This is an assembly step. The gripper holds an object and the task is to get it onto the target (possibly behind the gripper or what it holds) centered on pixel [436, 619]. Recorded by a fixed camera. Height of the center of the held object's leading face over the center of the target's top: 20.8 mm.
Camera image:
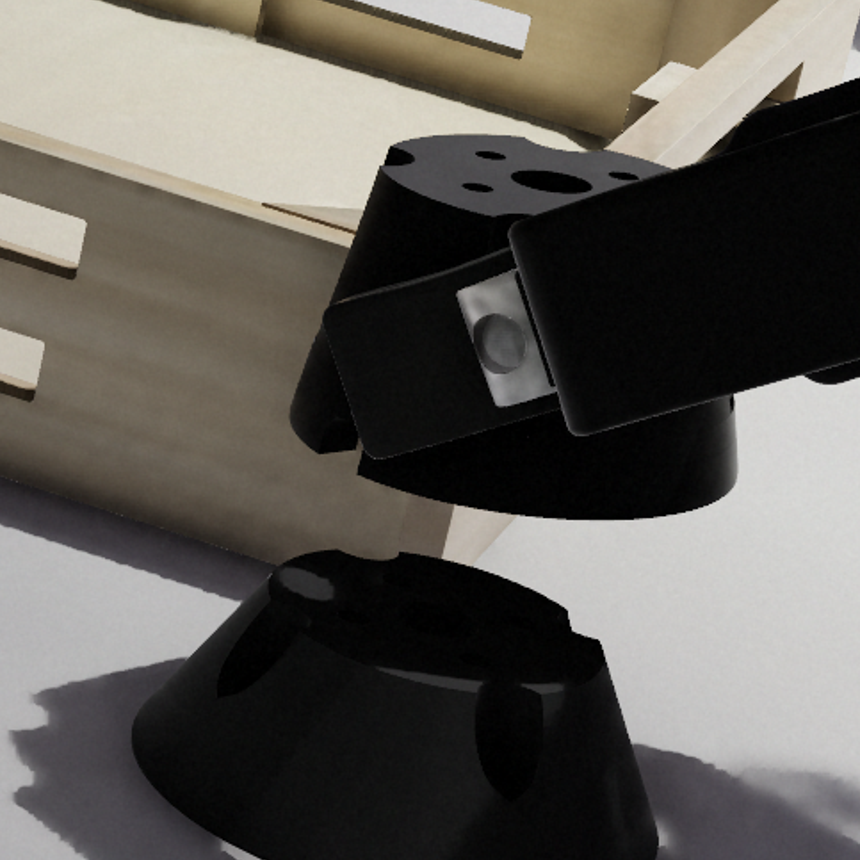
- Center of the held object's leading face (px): x=513, y=442
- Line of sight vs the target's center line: 69°

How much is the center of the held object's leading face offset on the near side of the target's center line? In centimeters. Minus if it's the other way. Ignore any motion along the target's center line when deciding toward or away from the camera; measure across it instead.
-1.9

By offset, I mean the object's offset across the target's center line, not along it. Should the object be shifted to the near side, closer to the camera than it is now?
Yes
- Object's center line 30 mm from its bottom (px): x=543, y=234
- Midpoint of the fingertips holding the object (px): x=444, y=344

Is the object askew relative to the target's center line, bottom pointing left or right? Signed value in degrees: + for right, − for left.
+5

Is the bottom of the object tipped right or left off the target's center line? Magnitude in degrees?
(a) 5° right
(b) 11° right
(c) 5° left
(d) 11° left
a
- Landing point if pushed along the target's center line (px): x=479, y=579
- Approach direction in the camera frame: [-0.23, 0.90, 0.36]

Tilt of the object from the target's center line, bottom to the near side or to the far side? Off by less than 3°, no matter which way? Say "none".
none
